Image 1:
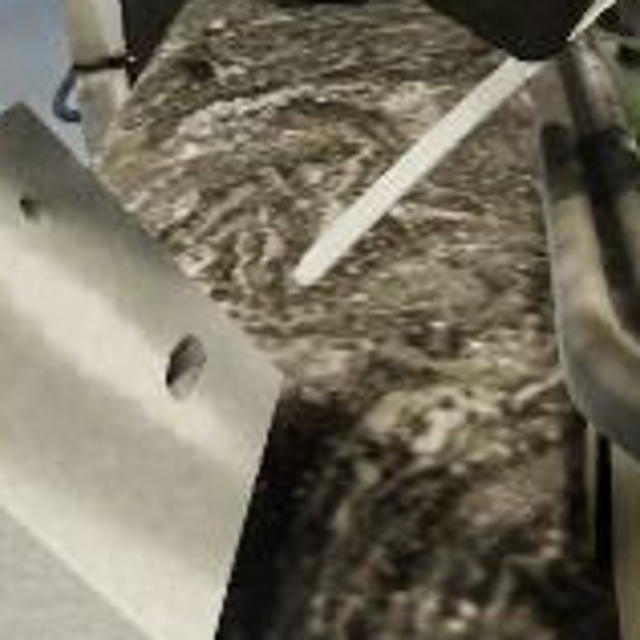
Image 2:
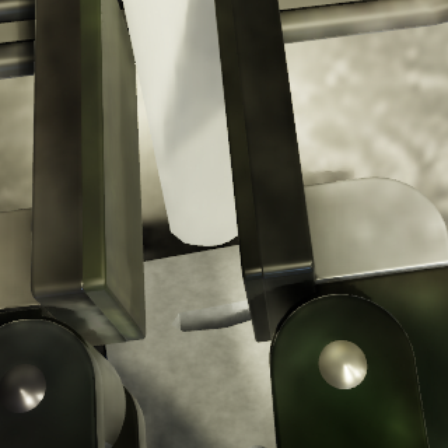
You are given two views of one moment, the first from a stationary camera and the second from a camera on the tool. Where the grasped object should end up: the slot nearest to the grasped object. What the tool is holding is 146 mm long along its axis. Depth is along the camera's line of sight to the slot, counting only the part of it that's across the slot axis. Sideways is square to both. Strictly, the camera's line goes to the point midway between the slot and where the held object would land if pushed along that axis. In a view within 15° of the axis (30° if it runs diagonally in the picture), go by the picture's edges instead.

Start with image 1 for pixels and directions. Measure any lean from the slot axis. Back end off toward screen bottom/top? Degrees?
Toward screen top, 8°
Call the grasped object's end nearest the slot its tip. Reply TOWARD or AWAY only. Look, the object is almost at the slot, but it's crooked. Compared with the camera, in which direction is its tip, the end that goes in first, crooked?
TOWARD
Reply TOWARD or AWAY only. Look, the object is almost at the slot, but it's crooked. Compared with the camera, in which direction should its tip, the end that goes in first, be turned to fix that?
AWAY
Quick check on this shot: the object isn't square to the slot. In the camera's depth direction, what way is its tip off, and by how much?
Toward the camera, 6°
